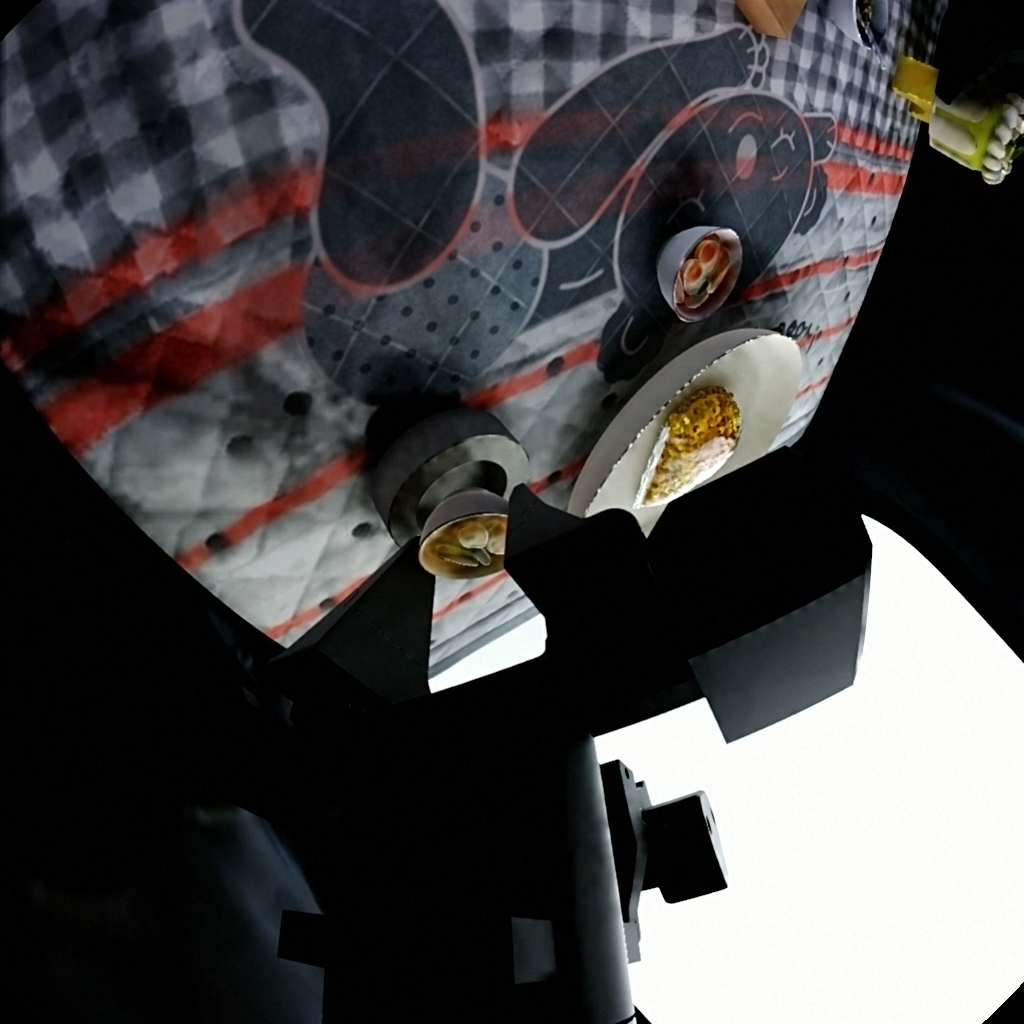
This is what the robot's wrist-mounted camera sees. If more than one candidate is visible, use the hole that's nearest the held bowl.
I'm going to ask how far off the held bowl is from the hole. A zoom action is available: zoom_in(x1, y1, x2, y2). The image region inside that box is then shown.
zoom_in(400, 410, 560, 570)
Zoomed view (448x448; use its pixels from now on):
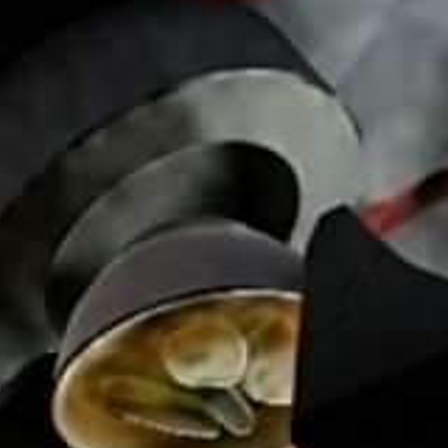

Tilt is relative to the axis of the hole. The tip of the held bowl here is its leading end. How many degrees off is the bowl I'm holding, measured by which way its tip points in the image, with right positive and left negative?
18°

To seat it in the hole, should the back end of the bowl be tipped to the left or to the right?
right

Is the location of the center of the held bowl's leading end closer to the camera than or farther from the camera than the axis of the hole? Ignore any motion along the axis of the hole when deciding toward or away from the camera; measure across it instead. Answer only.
Closer

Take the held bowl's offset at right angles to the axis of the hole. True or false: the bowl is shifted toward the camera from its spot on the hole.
True
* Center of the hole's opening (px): (176, 254)
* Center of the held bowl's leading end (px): (187, 267)
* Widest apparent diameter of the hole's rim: 289 px
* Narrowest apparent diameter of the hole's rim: 168 px
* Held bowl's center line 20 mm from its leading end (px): (214, 389)
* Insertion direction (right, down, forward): [-0.52, -0.68, 0.51]
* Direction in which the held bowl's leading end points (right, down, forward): [-0.22, -0.79, 0.58]
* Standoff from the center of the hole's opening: 4.6 mm
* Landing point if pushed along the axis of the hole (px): (172, 244)
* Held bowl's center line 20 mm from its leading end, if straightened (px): (261, 373)
